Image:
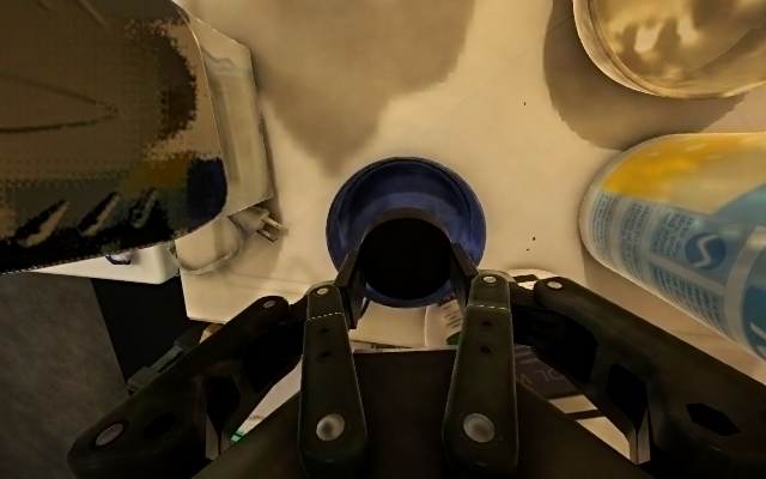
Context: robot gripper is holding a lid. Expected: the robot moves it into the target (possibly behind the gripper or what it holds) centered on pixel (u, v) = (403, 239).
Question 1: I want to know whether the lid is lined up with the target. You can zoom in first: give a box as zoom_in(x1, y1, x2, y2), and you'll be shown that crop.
zoom_in(270, 140, 550, 420)
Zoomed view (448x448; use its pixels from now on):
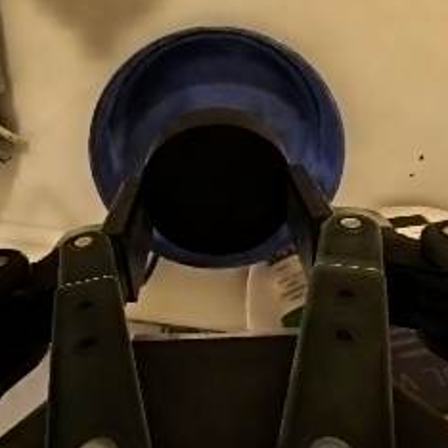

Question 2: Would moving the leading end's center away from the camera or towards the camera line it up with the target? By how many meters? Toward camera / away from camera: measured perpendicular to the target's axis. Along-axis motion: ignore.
away, 0.0055 m

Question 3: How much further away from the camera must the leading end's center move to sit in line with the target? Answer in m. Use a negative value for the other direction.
0.0055

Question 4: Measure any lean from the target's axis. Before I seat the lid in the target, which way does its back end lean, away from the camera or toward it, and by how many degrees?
Away from the camera, by 8 degrees.
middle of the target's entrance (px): (213, 159)
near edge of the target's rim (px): (214, 30)
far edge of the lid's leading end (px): (215, 230)
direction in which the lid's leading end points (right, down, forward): [0.07, -0.45, 0.89]
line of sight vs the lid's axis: 29°
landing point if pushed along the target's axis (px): (216, 146)
